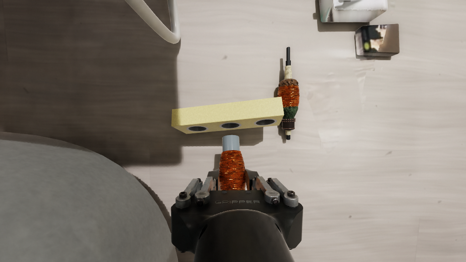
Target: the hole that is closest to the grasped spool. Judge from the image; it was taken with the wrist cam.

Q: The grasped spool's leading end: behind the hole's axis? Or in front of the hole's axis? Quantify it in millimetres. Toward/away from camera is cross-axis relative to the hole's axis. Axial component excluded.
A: Hard to tell from this view: somewhere between 14 mm in front and 9 mm behind. A closer look or another angle would help.
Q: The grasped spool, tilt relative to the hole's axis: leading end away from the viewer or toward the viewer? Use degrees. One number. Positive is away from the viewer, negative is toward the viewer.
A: 5
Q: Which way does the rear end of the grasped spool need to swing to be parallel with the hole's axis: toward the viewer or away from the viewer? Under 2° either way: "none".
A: away
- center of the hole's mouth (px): x=230, y=125
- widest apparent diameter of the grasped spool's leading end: 17 px
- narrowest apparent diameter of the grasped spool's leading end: 5 px
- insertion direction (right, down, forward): [-0.05, -0.97, 0.25]
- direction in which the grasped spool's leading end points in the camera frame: [-0.05, -0.94, 0.33]
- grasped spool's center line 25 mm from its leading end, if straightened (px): x=231, y=154
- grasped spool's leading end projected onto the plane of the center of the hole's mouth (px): x=230, y=125
